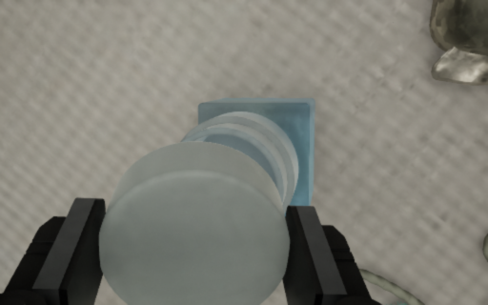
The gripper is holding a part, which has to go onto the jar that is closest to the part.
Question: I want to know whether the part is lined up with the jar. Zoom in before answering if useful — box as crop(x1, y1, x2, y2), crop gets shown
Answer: crop(70, 15, 360, 305)
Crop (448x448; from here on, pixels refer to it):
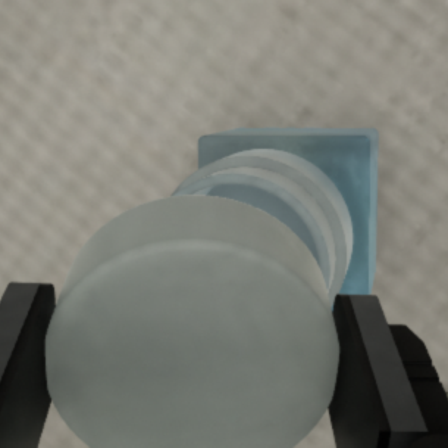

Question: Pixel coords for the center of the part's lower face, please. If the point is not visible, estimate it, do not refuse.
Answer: (196, 312)

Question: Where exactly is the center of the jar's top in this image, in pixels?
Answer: (233, 269)

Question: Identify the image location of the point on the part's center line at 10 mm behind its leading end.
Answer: (195, 344)

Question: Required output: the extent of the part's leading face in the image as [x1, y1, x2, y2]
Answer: [63, 193, 327, 415]

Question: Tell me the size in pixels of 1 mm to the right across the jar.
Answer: 4.1

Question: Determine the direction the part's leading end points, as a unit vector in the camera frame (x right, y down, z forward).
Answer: [-0.06, -0.44, 0.90]

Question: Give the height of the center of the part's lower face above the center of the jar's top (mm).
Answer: 34.1

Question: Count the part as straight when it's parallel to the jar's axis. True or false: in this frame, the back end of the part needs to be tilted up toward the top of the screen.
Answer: True

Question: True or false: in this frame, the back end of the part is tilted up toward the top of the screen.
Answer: False

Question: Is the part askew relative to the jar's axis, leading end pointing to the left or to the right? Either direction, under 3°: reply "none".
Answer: Left

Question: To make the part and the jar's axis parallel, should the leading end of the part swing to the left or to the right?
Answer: Right
